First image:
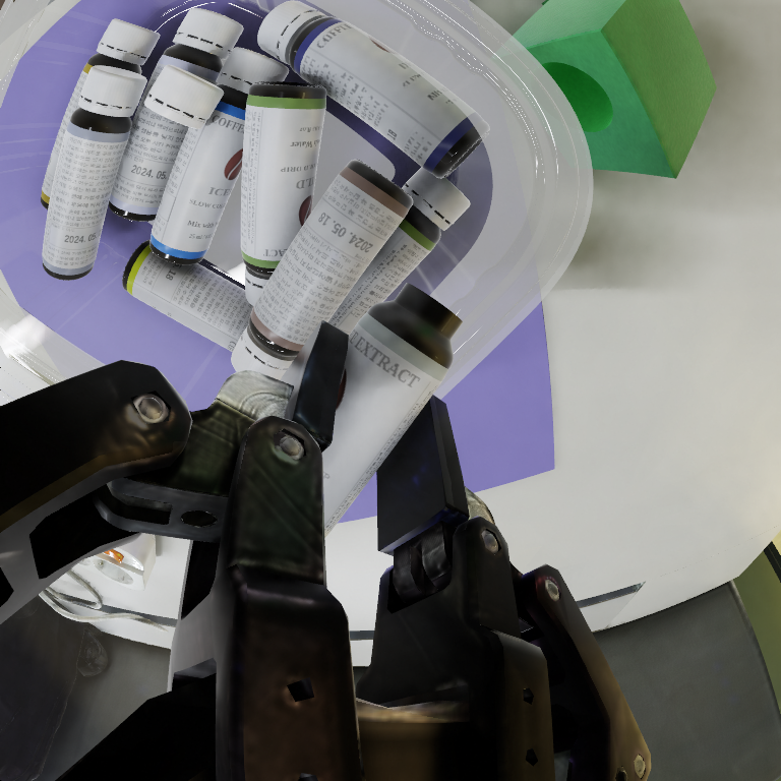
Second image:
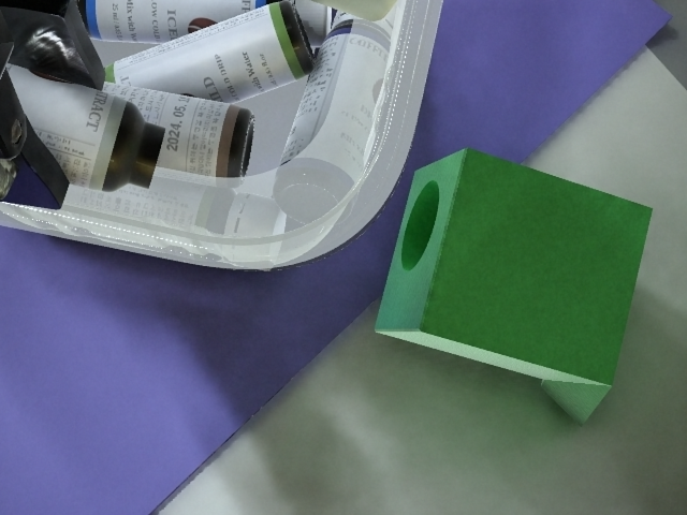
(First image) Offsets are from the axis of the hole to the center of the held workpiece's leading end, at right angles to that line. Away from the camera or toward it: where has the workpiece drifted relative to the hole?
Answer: Away from it

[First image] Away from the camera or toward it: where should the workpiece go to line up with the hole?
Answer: Toward it

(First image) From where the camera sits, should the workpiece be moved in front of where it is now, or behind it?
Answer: in front

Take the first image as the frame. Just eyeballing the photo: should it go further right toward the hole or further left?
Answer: It should go further left.

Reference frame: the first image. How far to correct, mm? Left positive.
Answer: 2.3 mm
